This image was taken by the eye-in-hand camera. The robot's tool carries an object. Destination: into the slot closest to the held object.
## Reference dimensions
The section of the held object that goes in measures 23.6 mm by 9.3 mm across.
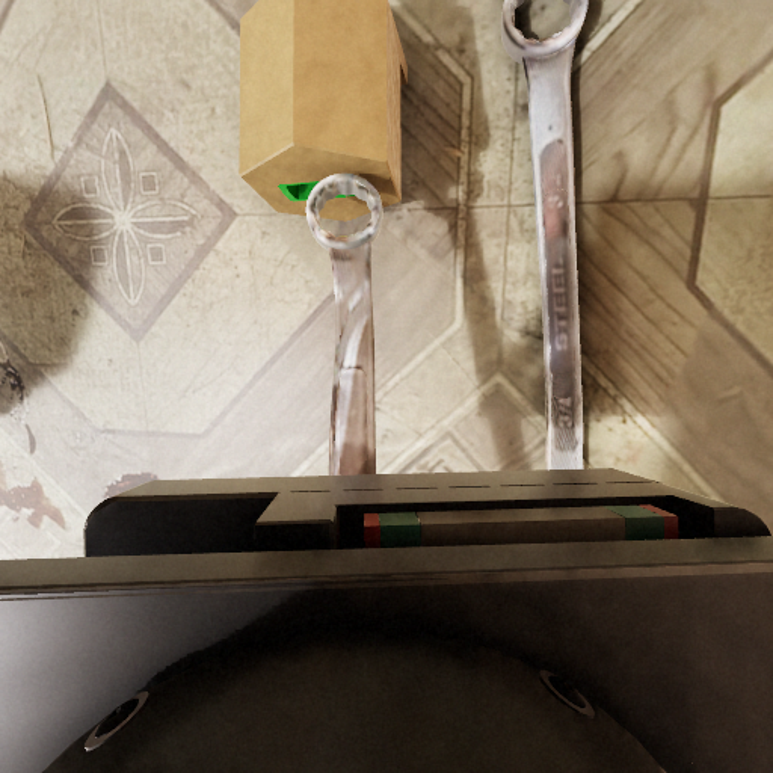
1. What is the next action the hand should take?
Tilt the object's rear end 3° farther from the camera, pivoting on its leading end. Twist it 12° counterclockwise, as seen from its rear end. Move the object 6.5 mm left and 10.1 mm farther from the camera. Then slide it straight in.
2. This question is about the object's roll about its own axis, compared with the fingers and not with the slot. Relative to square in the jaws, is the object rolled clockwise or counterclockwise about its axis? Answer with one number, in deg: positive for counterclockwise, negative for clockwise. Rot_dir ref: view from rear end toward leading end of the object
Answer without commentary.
+3
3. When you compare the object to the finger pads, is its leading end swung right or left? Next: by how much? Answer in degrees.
0°
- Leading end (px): (345, 178)
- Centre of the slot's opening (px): (324, 190)
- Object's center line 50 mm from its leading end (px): (346, 336)
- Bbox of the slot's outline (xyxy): [284, 179, 364, 200]
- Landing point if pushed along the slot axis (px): (345, 176)
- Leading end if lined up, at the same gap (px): (324, 192)
